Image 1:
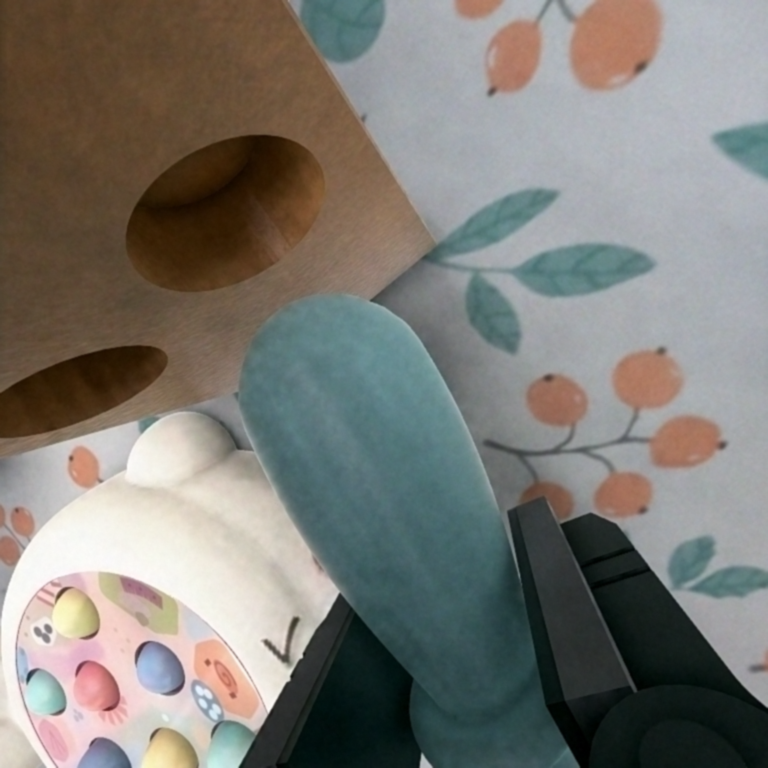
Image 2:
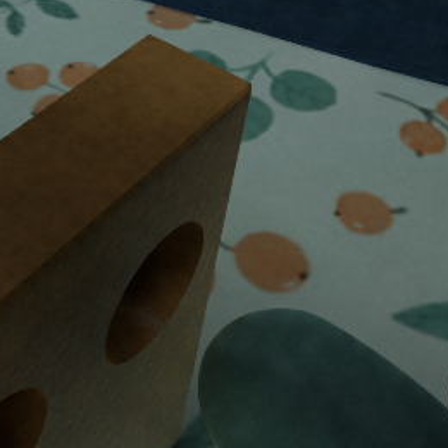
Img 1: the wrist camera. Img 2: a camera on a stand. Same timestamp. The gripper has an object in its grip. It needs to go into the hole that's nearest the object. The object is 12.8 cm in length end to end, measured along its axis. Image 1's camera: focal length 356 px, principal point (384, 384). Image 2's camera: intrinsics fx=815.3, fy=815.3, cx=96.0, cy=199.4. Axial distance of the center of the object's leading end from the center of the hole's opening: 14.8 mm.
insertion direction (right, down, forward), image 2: [-0.77, -0.47, 0.43]
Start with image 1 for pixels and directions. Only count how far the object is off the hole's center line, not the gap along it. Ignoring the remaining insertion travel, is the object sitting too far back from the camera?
Yes.
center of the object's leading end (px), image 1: (295, 306)
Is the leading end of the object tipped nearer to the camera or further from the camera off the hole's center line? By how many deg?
further, 1 degree
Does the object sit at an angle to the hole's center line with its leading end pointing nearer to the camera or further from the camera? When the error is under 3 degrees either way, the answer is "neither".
neither
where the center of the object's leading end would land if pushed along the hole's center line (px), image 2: (153, 302)
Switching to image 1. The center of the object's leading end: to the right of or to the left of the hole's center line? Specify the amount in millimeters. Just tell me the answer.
right, 0.1 mm
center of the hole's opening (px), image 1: (239, 228)
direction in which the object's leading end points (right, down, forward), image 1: [-0.47, -0.88, 0.04]
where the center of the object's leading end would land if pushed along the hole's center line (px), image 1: (244, 234)
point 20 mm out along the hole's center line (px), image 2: (241, 350)
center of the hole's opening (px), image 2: (156, 294)
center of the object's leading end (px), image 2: (215, 343)
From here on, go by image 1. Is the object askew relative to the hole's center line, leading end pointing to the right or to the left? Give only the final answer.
right
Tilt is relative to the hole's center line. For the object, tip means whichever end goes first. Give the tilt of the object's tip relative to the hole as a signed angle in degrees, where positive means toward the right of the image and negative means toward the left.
+7°
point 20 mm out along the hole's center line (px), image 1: (311, 330)
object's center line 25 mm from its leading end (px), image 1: (366, 441)
